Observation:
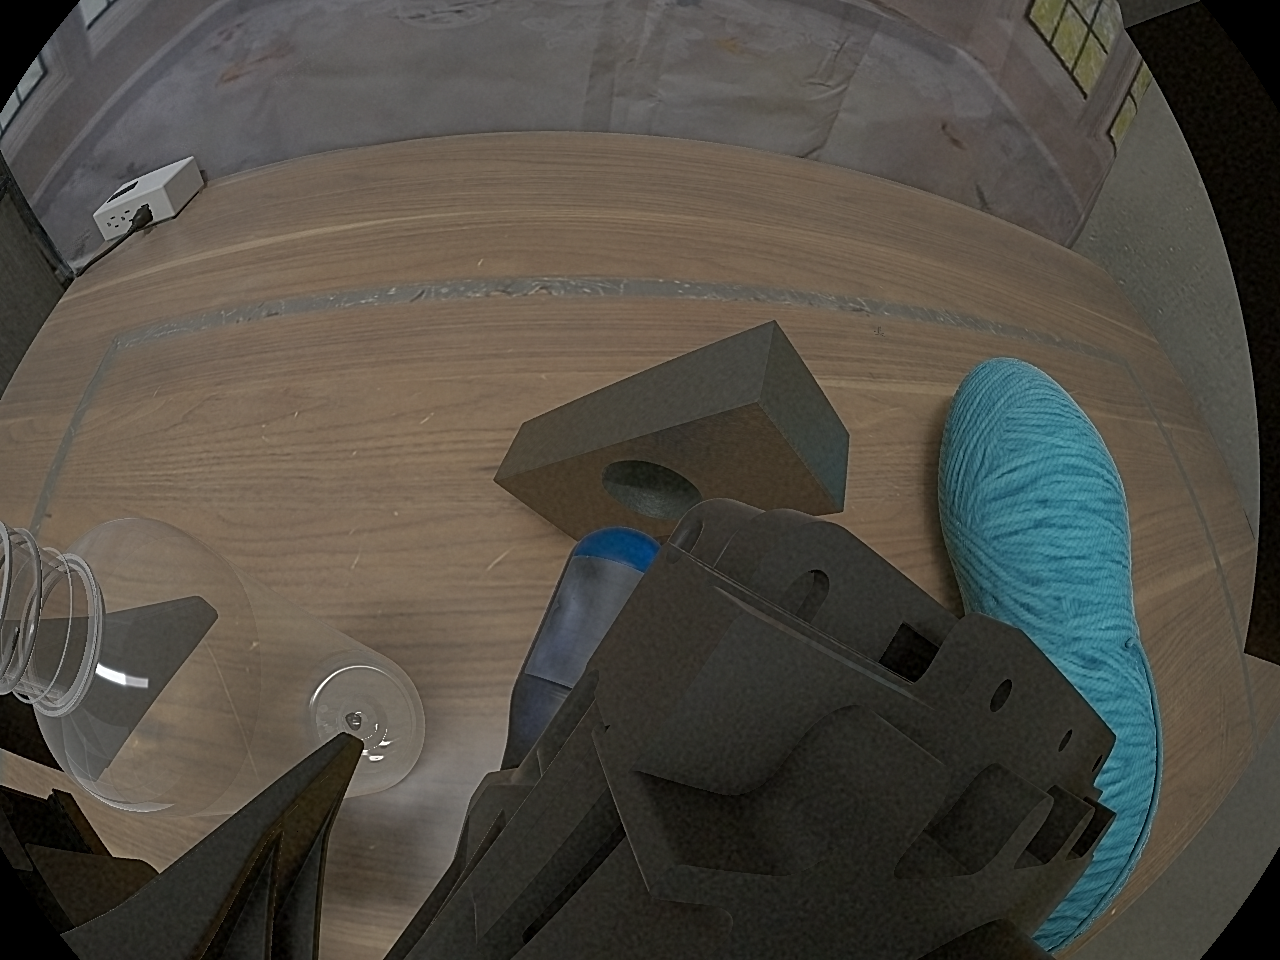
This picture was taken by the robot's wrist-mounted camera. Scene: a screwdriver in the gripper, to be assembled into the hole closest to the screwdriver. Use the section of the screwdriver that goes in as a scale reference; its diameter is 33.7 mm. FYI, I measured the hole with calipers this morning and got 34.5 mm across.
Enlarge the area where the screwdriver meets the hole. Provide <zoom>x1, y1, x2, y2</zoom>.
<zoom>520, 420, 820, 720</zoom>
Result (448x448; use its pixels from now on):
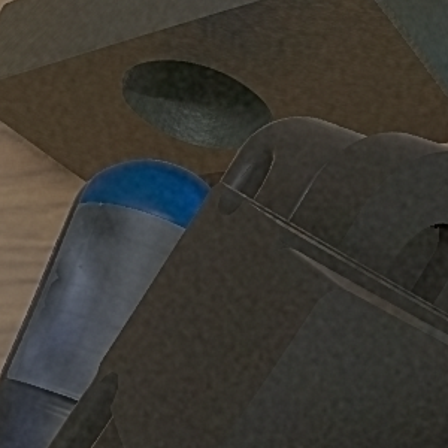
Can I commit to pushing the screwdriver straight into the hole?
Yes. It's lined up and straight, so guide it straight in.
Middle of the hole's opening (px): (196,107)
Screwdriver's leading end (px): (172,174)
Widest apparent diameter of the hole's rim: 156 px
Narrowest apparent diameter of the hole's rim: 78 px
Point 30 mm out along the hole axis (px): (154,231)
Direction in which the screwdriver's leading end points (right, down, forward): [0.31, -0.81, 0.50]
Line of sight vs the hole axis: 61°
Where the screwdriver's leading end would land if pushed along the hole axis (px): (195,108)
